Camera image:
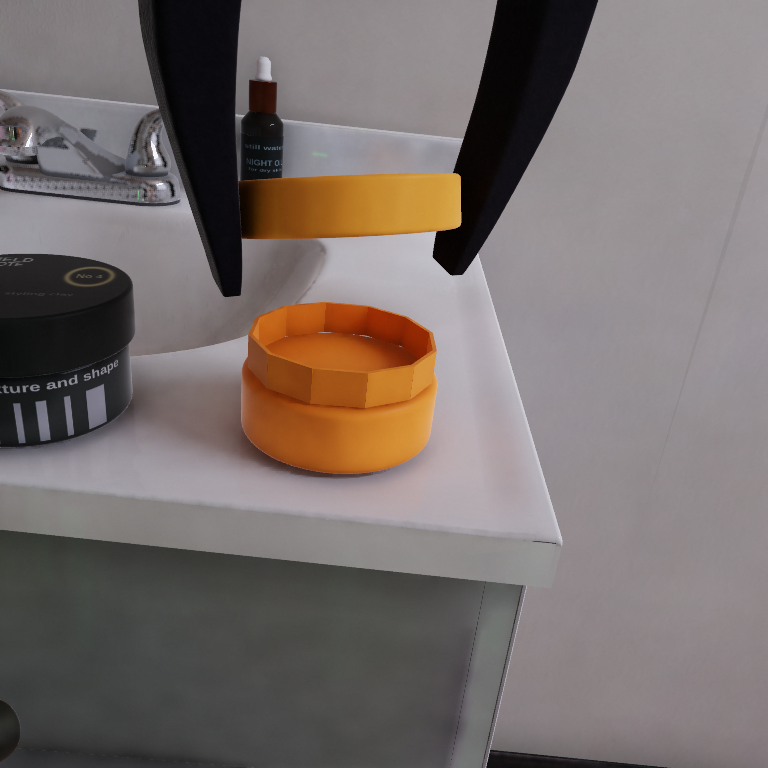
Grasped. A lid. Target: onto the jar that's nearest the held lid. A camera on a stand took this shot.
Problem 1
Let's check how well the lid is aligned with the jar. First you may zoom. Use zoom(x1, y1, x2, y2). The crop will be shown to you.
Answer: zoom(160, 100, 570, 510)
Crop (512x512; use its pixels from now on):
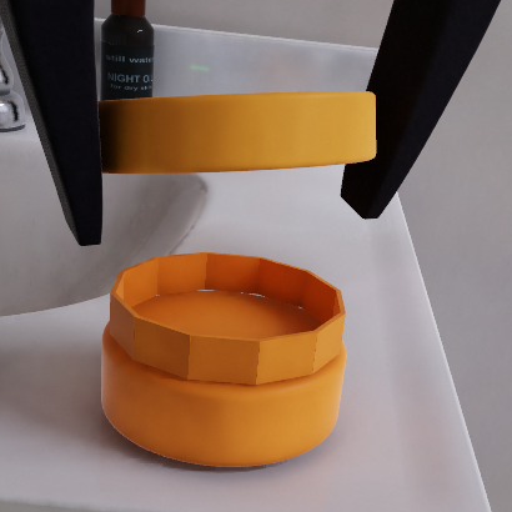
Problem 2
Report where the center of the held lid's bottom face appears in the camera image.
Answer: (231, 163)
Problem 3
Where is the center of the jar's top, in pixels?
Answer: (229, 290)
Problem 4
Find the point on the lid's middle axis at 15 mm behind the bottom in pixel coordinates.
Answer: (228, 103)
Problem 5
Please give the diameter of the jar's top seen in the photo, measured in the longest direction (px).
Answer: 235 px
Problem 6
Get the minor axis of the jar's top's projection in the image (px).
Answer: 87 px
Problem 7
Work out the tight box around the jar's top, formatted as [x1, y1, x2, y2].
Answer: [110, 250, 344, 341]
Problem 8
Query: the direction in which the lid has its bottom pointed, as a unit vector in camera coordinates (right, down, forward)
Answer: [0.04, 0.96, 0.26]
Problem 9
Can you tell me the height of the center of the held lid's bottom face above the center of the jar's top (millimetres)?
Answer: 38.0 mm
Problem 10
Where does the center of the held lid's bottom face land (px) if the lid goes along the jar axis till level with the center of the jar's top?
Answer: (221, 300)
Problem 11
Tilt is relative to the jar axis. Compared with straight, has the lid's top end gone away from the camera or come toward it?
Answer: Away
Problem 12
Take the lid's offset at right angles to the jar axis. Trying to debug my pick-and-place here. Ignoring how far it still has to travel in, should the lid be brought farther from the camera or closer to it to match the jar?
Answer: Farther
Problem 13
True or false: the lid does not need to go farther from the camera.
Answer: False
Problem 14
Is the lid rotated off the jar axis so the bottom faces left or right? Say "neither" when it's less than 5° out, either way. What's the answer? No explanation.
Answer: right
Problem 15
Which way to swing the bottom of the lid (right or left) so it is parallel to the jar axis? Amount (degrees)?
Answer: left, 7°
